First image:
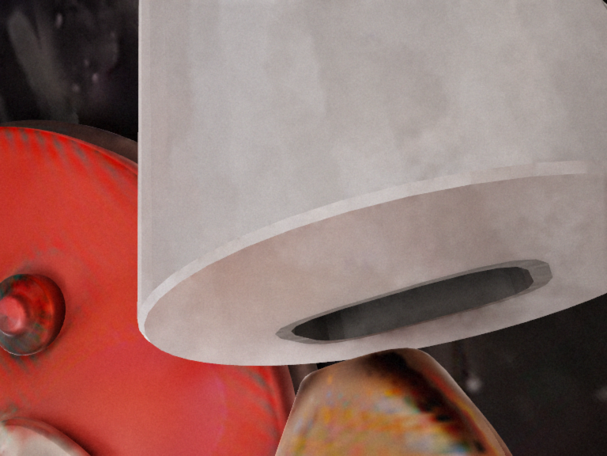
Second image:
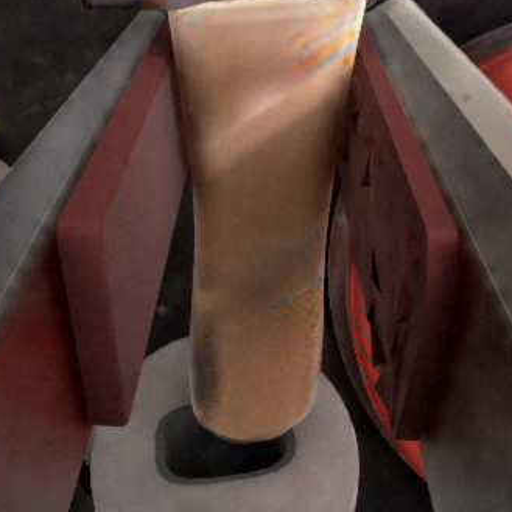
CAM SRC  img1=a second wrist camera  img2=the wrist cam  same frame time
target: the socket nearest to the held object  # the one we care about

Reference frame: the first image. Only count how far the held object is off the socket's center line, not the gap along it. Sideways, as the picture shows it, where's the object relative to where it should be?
Too far left
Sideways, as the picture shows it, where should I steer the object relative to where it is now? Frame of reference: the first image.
Further right
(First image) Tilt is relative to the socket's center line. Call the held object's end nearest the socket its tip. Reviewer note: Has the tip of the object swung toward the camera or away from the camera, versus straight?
The tip has swung 14° away from the camera.
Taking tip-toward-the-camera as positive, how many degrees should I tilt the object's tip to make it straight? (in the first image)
14 degrees
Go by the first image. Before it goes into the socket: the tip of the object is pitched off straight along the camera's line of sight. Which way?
Away from the lens
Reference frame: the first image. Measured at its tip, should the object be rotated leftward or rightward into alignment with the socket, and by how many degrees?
Leftward, 2°
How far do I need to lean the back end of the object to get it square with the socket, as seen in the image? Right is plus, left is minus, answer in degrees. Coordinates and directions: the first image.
2°
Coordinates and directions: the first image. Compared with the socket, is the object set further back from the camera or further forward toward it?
Further back
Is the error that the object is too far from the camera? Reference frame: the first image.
Yes
